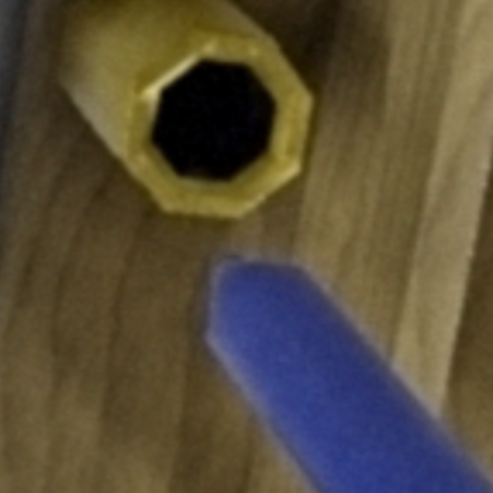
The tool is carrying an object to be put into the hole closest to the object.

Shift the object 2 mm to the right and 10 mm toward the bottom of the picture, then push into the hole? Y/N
No. That move goes the wrong way. Shift the object 2 mm to the right and 10 mm toward the top of the picture. Then guide it straight in.

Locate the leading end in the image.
(225, 267)

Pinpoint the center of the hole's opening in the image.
(217, 124)

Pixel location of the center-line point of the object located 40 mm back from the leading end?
(353, 427)

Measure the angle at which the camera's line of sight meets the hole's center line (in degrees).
22°

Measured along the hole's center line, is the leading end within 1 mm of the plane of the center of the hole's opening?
No

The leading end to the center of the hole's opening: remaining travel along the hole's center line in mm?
9 mm

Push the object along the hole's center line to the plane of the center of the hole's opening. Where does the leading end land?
(199, 235)

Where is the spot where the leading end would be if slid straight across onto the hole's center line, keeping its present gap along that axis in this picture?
(244, 152)
